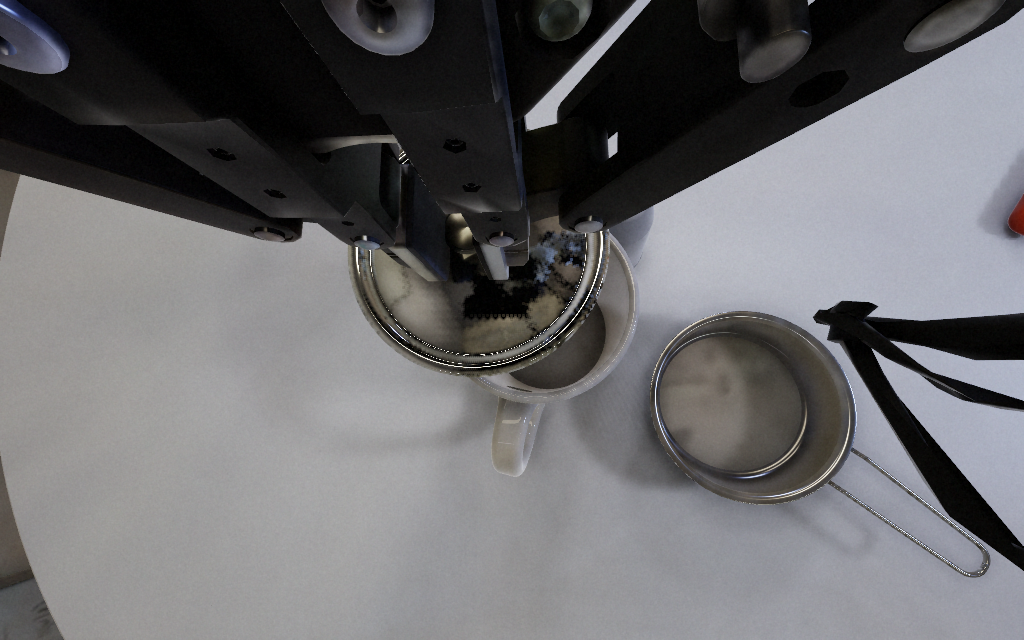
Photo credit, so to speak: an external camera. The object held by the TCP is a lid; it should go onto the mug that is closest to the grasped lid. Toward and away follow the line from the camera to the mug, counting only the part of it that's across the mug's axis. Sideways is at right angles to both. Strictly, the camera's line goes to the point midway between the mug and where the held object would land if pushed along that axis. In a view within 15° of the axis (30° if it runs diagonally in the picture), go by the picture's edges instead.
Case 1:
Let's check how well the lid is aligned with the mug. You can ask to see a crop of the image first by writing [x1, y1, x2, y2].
[260, 40, 720, 500]
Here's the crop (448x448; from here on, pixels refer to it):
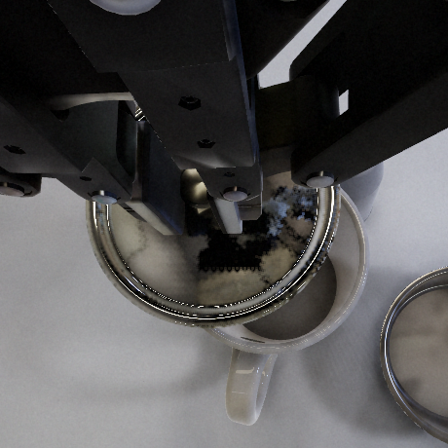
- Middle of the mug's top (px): (266, 252)
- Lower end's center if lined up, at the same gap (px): (262, 242)
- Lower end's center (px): (211, 200)
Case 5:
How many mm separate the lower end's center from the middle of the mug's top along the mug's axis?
Can't tell exactly from nearly end-on: roughly 9 to 24 mm. A side view would settle it.
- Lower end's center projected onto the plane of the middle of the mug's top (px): (219, 213)
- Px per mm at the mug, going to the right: 2.4
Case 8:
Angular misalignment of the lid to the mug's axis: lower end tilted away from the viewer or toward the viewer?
Away
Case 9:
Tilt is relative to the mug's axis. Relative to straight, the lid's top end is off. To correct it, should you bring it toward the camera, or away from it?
away
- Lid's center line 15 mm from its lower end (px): (203, 186)
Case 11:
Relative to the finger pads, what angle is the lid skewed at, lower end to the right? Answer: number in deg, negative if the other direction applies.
1
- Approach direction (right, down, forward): [0.15, 0.17, 0.97]
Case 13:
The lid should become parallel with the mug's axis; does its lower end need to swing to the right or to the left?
Right
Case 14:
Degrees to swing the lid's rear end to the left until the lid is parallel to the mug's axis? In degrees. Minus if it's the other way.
2
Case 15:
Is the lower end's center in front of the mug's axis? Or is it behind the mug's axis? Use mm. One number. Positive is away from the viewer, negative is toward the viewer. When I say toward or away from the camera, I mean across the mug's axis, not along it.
25.3
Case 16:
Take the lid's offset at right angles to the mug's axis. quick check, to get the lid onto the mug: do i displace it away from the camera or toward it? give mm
toward the camera, 25.3 mm
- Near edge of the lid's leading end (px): (264, 296)
